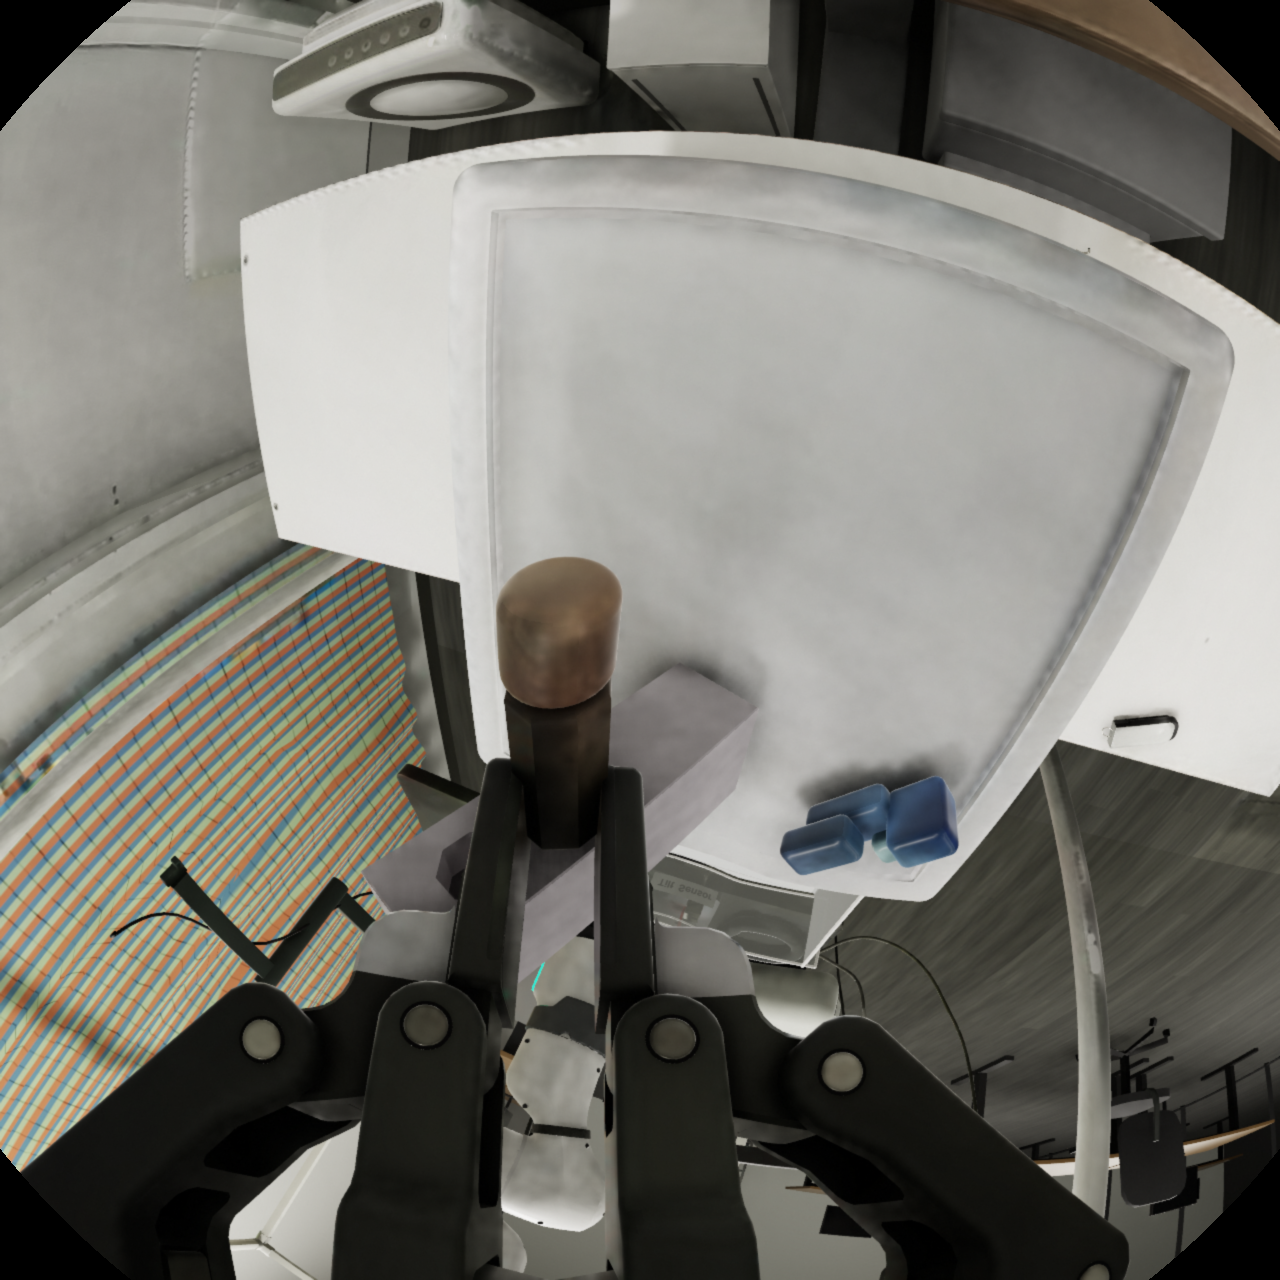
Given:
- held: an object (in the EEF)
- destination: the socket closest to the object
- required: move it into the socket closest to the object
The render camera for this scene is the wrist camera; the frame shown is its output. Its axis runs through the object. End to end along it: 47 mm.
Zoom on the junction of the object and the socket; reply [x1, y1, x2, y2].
[330, 570, 770, 1010]
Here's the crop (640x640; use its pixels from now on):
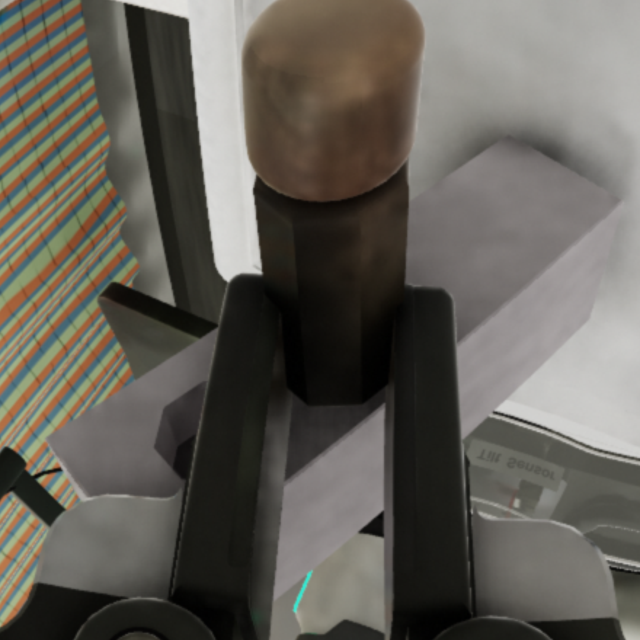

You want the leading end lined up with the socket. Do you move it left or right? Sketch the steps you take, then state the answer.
Leading end at (340, 364), socket at (216, 429)
Gap along the axis ≈ 11.6 mm
Pushed straight in, it lands at (342, 416)
Its miss has a component of 127.1 px right
Scale that way ≈ 7.73 px/mm
Offset = 127.1 / 7.73 = 16.4 mm
Final answer: left

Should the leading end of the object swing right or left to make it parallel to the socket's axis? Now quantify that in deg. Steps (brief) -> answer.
Leading end at (340, 364)
30 mm back along its center line: (328, 174)
If it were straight, that would be at (333, 174)
The difference has a component of 5.5 px left
At about 10.65 px/mm, that's 5.5 / 10.65 = 0.5 mm
Its rear end leans asin(0.5 / 30) = 1° that way, so its leading end points right
Final answer: 1° left

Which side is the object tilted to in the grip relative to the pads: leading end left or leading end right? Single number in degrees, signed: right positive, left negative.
+3
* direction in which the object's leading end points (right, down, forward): [-0.06, 0.81, 0.58]
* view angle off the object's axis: 36°
